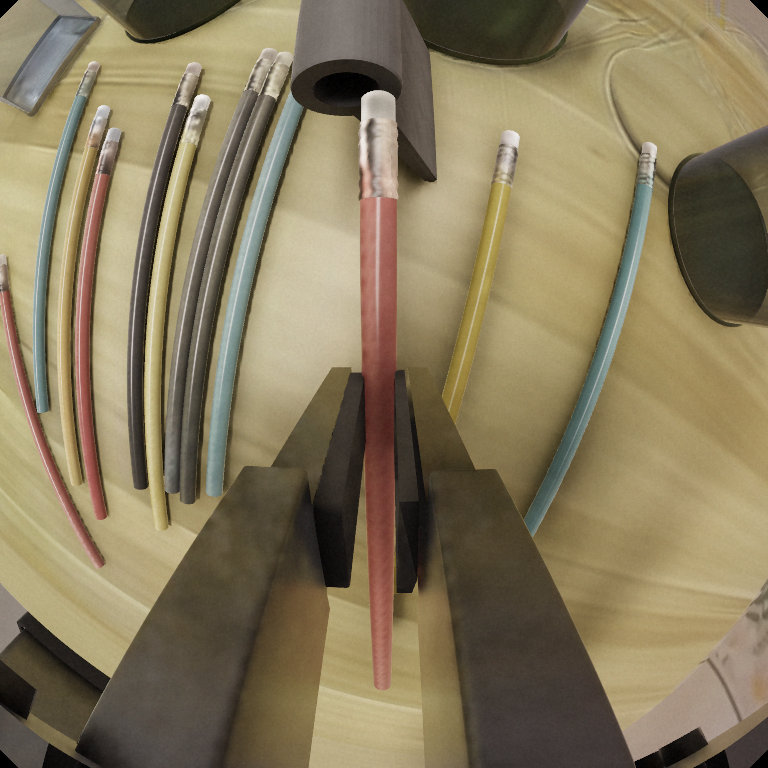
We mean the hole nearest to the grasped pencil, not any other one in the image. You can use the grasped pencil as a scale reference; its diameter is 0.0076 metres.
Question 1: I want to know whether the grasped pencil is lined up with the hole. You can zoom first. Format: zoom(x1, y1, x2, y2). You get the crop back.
zoom(290, 30, 490, 230)
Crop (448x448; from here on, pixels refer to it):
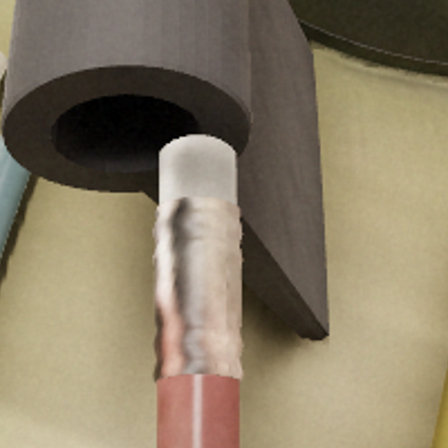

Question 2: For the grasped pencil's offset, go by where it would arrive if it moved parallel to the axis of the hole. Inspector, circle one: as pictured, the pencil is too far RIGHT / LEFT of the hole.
Right

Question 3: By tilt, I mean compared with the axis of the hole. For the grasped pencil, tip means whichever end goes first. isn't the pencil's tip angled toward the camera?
yes

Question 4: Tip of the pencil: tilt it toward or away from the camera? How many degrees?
Away, 6°

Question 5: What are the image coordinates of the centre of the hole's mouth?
(126, 136)

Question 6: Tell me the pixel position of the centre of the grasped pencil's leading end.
(197, 147)

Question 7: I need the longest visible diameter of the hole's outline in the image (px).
151 px

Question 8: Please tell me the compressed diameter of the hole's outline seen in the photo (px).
77 px

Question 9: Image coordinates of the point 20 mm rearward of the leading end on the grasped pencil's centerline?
(197, 349)

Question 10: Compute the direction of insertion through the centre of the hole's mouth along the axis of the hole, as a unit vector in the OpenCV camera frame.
[-0.01, -0.98, -0.20]

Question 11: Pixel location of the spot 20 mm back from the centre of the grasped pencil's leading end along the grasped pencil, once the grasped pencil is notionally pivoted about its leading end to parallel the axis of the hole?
(198, 342)

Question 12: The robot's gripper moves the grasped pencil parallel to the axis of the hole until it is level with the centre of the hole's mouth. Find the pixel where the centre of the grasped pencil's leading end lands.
(197, 137)
